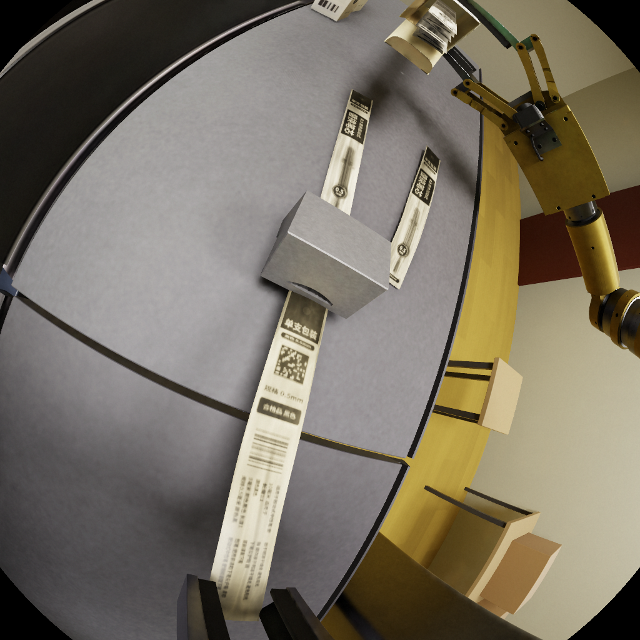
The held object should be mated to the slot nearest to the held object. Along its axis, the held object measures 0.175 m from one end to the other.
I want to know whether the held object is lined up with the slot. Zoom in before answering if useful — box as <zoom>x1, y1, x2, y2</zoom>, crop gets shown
<zoom>230, 250, 440, 460</zoom>
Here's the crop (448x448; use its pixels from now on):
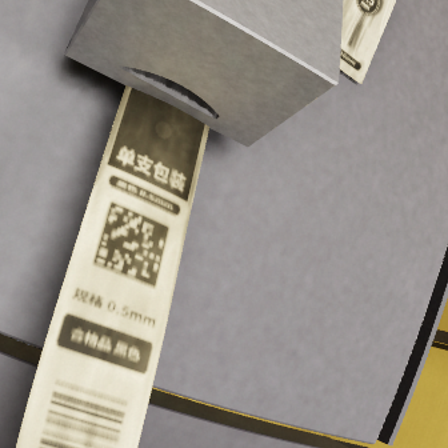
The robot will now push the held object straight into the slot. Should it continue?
Not yet. Move the held object 6.3 mm to the near side. Then guide it straight in.
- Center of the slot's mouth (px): (173, 88)
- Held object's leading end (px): (169, 105)
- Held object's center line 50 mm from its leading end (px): (125, 274)
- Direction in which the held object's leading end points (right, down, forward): [0.19, -0.81, 0.55]
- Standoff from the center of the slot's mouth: 1.1 mm
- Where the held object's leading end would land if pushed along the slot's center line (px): (170, 102)
